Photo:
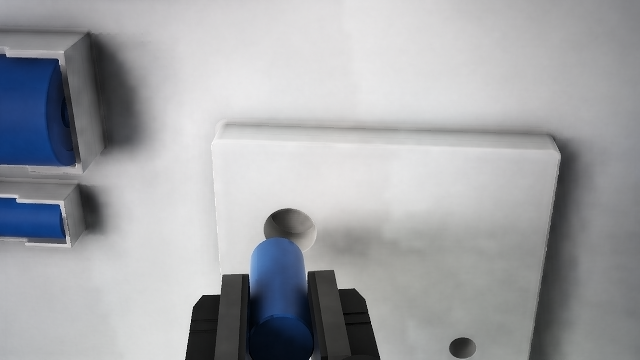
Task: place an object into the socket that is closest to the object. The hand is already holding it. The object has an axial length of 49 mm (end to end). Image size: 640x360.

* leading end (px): (277, 261)
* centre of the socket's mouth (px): (289, 231)
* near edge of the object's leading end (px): (282, 237)
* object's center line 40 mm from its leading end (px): (280, 326)
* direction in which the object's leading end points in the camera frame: [-0.07, -0.30, 0.95]
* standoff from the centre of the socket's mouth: 1.77 cm
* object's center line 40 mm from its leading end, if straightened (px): (256, 348)
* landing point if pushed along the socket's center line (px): (284, 231)
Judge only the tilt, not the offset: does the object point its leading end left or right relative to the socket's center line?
left
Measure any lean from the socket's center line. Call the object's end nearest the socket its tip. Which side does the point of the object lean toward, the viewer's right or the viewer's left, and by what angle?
The viewer's left, 7°
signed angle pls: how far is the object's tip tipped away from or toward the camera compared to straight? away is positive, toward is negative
+11°
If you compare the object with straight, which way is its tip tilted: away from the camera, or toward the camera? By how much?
Away from the camera, 11 degrees
